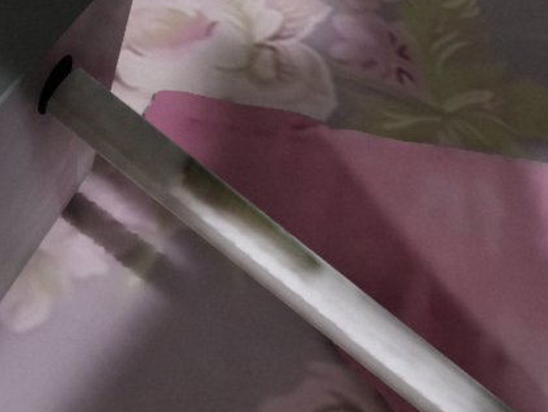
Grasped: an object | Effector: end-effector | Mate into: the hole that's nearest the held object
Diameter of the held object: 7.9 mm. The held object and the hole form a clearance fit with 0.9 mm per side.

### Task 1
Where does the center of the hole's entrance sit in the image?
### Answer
[55, 85]

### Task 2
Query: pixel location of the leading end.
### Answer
[63, 89]

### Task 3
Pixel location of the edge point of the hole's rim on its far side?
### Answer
[63, 89]

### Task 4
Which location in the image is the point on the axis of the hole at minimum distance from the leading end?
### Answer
[67, 91]

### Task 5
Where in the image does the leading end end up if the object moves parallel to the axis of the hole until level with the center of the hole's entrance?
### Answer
[51, 83]

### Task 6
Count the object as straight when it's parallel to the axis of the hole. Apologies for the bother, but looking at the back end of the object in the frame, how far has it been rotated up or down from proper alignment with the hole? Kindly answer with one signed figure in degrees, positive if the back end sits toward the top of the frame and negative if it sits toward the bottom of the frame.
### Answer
-10.4°

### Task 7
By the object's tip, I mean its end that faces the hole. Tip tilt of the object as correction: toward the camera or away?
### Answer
As correction, the tip should be tilted 2.2° away from the camera.

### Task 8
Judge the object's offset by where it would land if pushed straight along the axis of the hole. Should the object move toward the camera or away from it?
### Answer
away

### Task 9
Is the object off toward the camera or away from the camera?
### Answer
toward the camera
